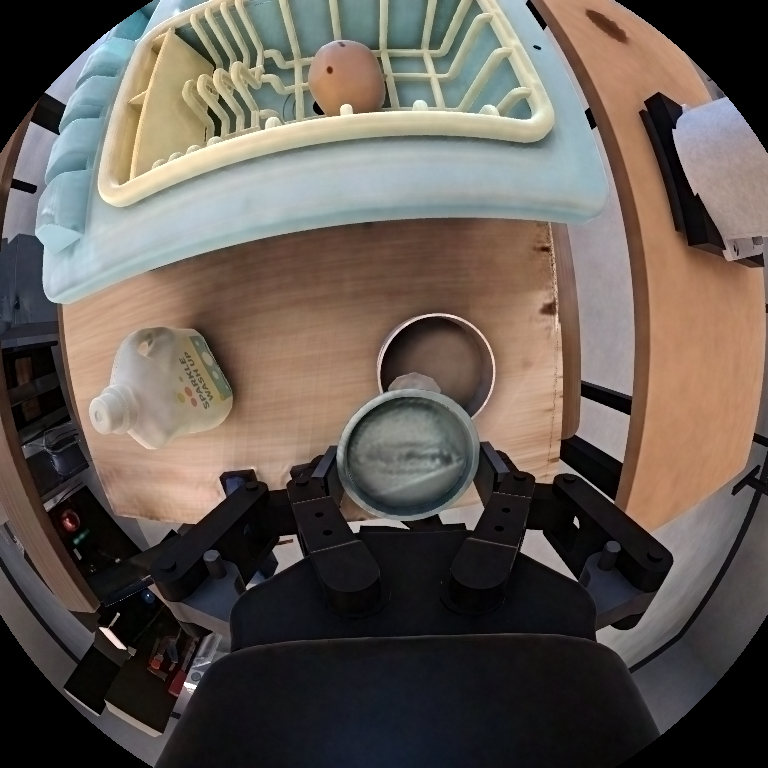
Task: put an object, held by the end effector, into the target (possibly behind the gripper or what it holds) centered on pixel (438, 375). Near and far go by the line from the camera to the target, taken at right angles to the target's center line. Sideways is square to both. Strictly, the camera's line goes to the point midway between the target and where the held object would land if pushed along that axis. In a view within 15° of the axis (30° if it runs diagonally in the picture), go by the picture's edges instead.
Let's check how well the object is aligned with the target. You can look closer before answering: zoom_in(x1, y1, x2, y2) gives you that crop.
zoom_in(260, 190, 620, 550)
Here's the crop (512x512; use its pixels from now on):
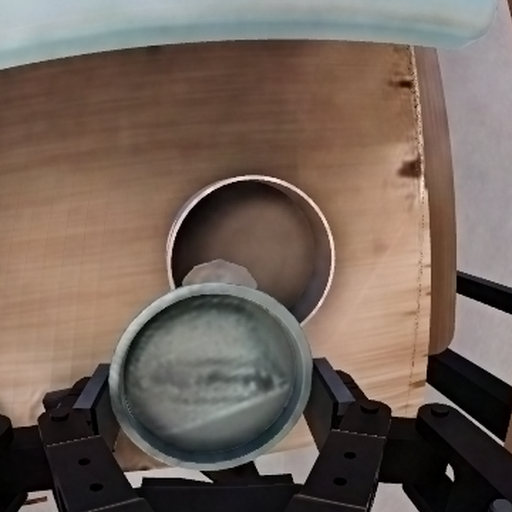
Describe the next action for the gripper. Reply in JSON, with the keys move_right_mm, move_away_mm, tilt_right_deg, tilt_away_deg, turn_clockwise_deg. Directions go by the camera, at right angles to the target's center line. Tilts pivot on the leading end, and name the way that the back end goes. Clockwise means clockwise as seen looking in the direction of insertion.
{"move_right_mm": 32.8, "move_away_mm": -20.2, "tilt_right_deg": -1, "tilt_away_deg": 1, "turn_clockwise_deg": 0}
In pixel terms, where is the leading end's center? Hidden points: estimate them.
(210, 375)
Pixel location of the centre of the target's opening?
(254, 263)
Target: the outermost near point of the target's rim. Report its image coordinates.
(211, 190)
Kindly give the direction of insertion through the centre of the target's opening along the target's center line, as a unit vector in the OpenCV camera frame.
[-0.04, -0.19, 0.98]
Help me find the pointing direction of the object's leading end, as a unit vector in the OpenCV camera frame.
[-0.05, -0.18, 0.98]
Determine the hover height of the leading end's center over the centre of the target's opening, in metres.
0.0185
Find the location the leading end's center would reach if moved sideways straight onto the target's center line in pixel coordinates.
(267, 272)
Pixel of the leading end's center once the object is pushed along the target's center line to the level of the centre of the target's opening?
(204, 355)
